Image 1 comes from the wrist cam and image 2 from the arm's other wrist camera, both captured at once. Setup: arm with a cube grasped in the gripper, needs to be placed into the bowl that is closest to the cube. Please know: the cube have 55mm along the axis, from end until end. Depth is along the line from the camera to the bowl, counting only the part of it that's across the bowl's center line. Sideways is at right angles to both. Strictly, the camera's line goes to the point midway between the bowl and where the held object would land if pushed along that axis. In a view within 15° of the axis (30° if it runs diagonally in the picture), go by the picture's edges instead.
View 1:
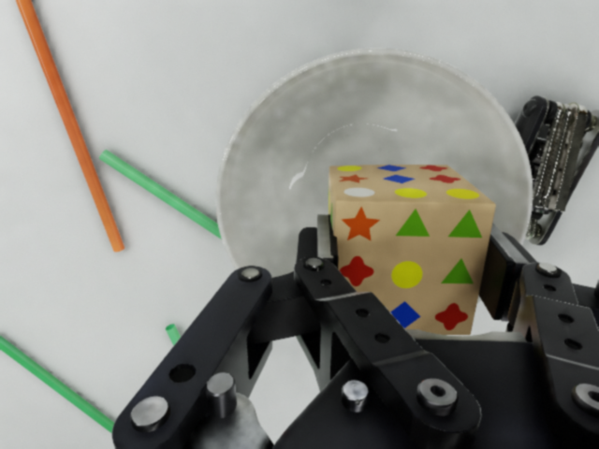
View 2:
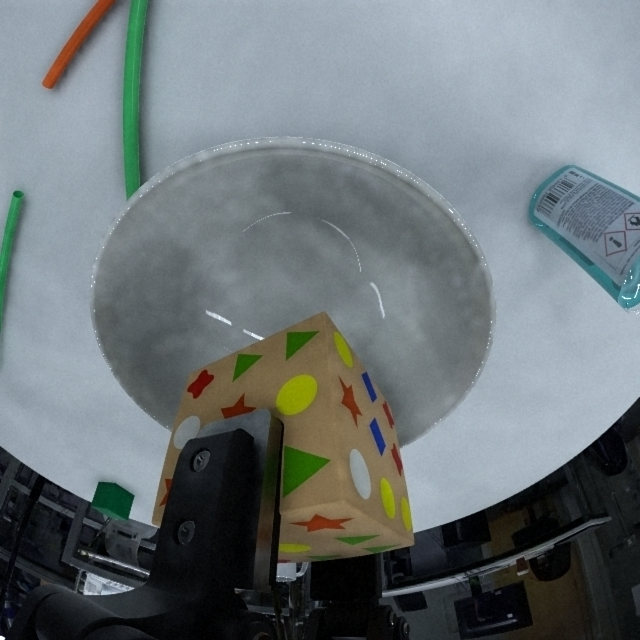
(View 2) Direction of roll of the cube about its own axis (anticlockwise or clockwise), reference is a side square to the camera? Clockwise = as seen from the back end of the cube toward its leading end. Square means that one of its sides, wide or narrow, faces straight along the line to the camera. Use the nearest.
anticlockwise

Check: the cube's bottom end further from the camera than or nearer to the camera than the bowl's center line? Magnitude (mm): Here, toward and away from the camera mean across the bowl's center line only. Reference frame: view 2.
further, 5.1 mm

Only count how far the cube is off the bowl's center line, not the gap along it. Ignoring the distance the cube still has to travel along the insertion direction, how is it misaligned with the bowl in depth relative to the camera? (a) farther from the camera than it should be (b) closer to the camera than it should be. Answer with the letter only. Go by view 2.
a
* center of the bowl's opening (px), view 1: (369, 216)
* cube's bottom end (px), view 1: (384, 218)
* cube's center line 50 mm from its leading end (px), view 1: (404, 267)
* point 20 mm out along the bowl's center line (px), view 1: (374, 232)
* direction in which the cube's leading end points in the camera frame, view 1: [0.05, -0.37, 0.93]
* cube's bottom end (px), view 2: (295, 391)
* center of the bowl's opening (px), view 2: (285, 372)
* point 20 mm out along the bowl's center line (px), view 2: (280, 418)
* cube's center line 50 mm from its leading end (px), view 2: (291, 530)
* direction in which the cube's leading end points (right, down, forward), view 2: [-0.03, -0.61, 0.79]
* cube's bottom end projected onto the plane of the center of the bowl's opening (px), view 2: (295, 382)
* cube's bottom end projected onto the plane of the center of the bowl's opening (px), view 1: (383, 215)
